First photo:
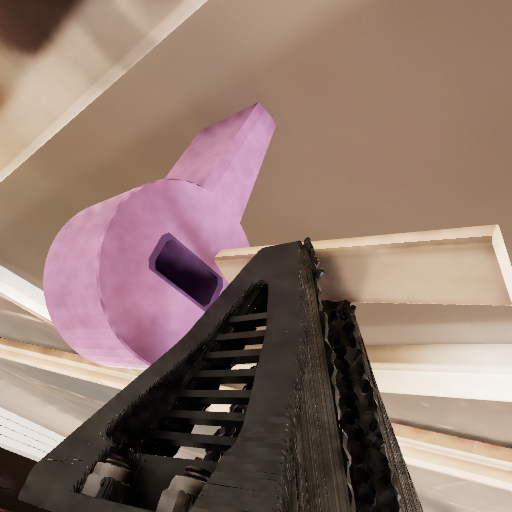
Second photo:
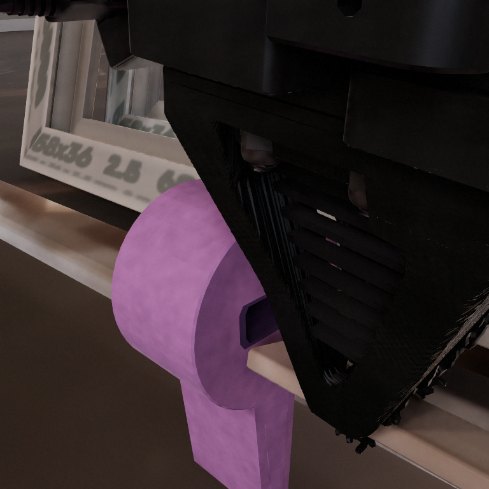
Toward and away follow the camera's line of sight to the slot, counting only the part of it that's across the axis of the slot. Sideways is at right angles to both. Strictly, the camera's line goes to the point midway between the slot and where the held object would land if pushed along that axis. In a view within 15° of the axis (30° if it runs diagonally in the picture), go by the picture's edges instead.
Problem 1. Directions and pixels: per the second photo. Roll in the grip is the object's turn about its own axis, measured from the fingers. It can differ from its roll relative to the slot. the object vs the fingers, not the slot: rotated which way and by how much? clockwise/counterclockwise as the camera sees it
clockwise, 16°
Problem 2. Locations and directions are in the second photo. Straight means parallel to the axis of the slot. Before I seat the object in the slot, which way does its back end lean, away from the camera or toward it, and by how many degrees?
Toward the camera, by 4 degrees.
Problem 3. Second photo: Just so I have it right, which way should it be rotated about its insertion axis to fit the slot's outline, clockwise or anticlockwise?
Anticlockwise
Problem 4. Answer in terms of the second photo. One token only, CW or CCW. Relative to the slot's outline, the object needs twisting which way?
CCW
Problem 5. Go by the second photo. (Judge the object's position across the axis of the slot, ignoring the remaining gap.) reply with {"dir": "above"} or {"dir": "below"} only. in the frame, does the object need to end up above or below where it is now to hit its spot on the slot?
{"dir": "above"}
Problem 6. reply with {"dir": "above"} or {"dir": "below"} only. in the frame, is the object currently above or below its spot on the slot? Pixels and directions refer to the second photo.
{"dir": "below"}
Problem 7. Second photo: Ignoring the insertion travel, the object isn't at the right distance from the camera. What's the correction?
Move it farther from the camera.
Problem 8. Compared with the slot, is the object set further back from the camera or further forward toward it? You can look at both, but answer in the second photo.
Further forward
